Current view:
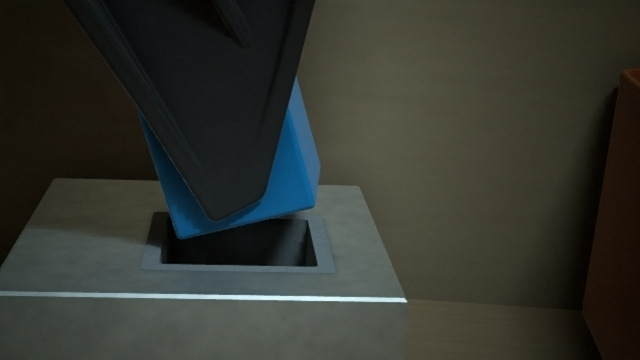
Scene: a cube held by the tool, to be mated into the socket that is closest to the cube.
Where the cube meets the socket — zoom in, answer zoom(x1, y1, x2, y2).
zoom(90, 30, 420, 360)
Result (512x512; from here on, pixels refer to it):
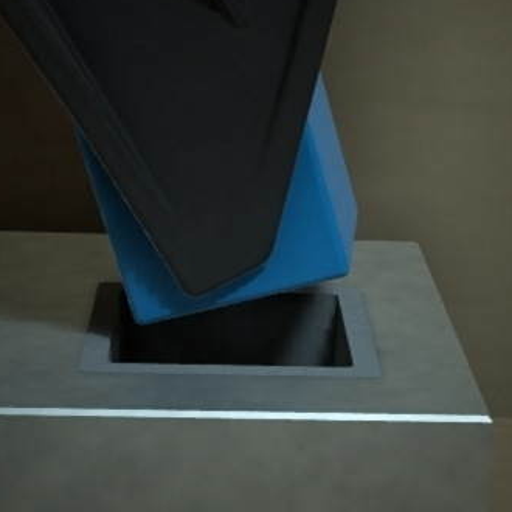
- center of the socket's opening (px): (230, 325)
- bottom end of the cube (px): (253, 268)
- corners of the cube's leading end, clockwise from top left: (168, 260), (359, 214), (350, 277), (135, 328)
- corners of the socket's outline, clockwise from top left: (120, 288), (337, 293), (354, 367), (106, 363)
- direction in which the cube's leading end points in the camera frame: [0.25, 0.93, 0.27]
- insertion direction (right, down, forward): [-0.05, 0.96, 0.26]
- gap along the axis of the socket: 8.3 mm
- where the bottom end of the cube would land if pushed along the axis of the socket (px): (251, 324)

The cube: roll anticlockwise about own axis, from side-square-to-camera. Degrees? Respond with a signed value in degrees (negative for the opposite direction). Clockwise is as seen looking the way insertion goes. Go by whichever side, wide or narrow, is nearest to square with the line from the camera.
-10

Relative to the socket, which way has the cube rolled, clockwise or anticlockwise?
clockwise

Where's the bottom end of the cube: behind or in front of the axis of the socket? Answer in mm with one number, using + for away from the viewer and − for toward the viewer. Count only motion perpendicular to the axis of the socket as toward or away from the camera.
+0.7

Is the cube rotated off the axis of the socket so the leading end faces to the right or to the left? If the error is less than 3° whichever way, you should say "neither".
right

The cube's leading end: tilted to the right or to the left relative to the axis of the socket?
right
